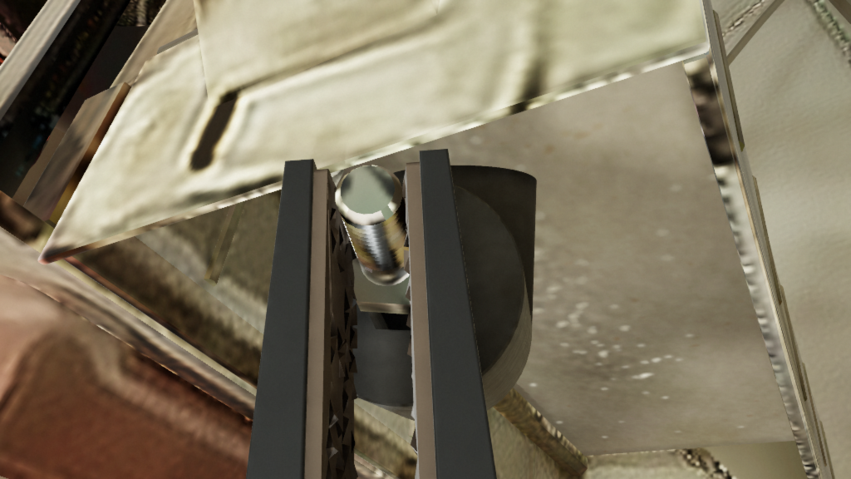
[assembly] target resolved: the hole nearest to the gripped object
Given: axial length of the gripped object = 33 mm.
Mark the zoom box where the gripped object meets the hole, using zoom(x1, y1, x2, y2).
zoom(230, 120, 500, 390)
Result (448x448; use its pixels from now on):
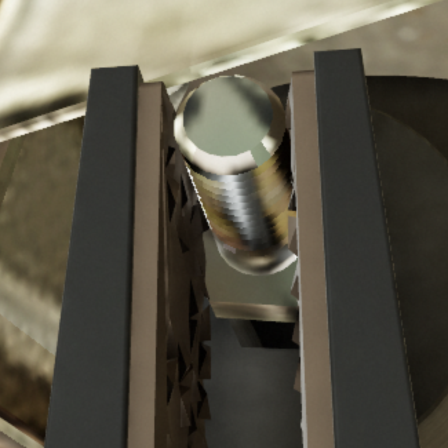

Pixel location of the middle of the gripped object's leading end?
(266, 253)

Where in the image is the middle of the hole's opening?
(290, 274)

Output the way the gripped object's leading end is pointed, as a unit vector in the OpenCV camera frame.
[0.06, 0.40, 0.92]

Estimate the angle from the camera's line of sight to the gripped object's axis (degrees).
22 degrees

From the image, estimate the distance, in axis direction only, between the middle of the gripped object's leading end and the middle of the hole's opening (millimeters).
8 mm

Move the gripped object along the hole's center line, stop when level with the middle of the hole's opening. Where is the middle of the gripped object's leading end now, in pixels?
(282, 272)

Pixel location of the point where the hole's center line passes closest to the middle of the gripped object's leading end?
(275, 255)

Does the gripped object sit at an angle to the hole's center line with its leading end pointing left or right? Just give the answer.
Left

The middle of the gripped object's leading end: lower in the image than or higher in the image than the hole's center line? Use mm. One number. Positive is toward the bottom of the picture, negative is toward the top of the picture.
0

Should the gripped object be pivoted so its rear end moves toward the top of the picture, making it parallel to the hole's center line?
No
